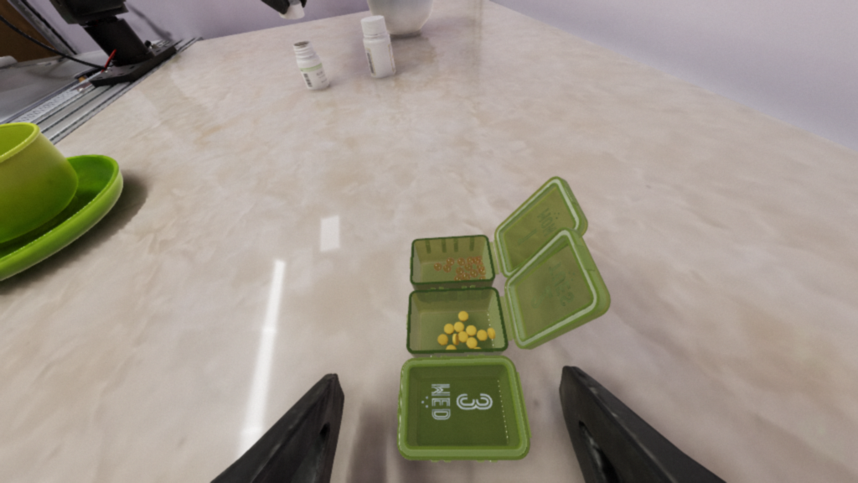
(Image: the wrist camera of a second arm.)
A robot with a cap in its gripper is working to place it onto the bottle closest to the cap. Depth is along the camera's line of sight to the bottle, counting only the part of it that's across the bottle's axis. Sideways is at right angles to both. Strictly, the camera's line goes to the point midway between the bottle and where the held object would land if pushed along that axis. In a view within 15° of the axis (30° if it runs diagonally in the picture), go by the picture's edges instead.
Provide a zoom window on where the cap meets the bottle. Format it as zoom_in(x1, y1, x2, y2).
zoom_in(240, 0, 340, 100)
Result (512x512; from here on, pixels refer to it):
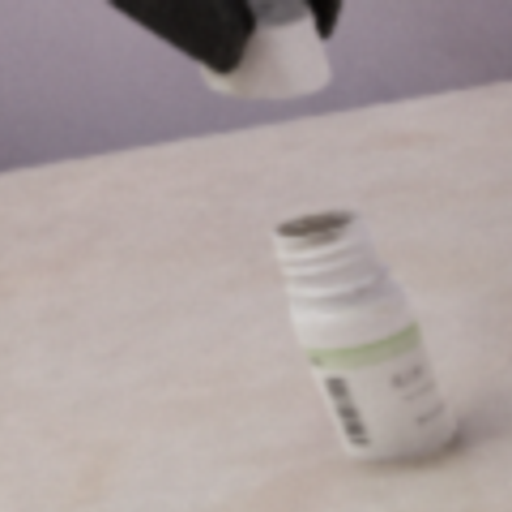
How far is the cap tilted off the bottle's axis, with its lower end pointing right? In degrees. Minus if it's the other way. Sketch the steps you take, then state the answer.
Lower end at (268, 78)
10 mm back along its center line: (250, 18)
If it were straight, that would be at (244, 17)
The difference has a component of 5.4 px right
At about 4.78 px/mm, that's 5.4 / 4.78 = 1.1 mm
Its upper end leans asin(1.1 / 10) = 6° that way, so its lower end points left
Final answer: -6
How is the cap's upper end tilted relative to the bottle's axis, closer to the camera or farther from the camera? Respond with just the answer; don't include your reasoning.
closer
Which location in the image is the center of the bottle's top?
(316, 223)
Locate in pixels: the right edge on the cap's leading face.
(330, 75)
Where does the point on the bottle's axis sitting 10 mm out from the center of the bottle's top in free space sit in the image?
(295, 170)
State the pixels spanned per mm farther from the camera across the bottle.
1.0
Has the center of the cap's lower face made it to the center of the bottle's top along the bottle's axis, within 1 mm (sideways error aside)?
no
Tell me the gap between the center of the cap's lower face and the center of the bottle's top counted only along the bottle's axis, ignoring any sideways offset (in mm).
26.0
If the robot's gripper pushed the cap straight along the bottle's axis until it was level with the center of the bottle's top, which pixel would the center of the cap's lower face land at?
(325, 223)
